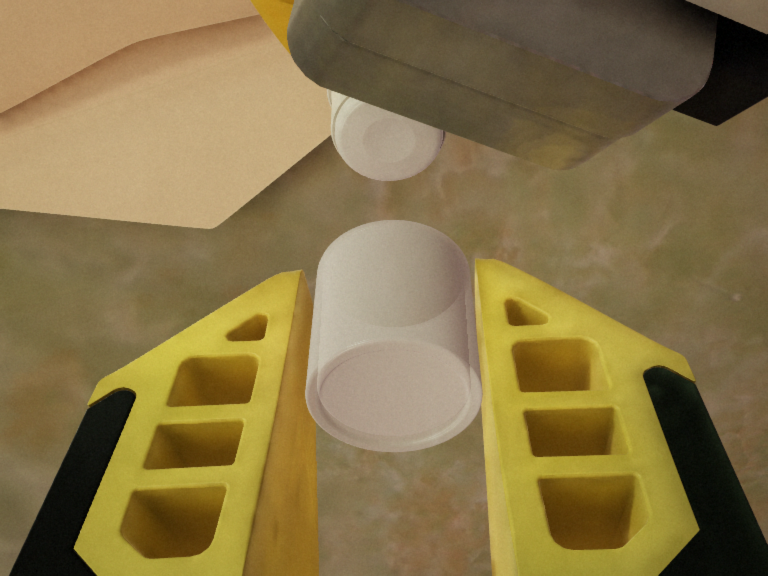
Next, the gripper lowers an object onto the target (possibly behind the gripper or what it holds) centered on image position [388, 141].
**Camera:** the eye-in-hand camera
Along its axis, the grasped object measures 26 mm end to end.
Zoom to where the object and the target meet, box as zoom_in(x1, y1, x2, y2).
zoom_in(170, 30, 620, 480)
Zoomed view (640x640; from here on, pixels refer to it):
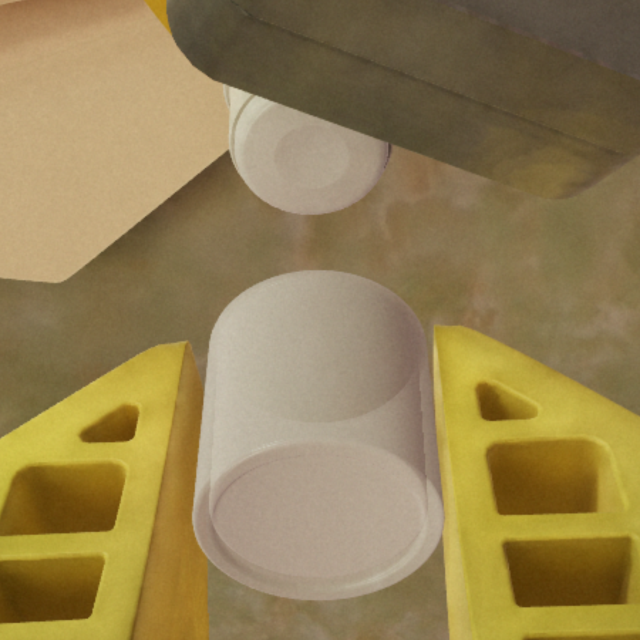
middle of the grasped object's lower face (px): (317, 352)
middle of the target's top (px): (310, 158)
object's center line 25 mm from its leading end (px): (318, 518)
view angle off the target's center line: 33.8°
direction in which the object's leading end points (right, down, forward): [0.01, -0.69, 0.72]
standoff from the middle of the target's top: 33.1 mm
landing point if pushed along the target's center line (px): (318, 187)
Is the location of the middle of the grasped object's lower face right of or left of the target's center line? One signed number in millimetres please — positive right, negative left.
1.2
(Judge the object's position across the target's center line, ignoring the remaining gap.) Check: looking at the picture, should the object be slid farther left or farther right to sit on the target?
Farther left
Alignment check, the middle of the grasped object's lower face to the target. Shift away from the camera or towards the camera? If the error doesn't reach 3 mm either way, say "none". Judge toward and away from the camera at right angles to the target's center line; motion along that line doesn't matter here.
towards
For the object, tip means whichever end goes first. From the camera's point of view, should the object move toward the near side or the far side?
Toward the near side.
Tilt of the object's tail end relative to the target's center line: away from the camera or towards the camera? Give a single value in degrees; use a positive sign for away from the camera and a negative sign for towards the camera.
0.8
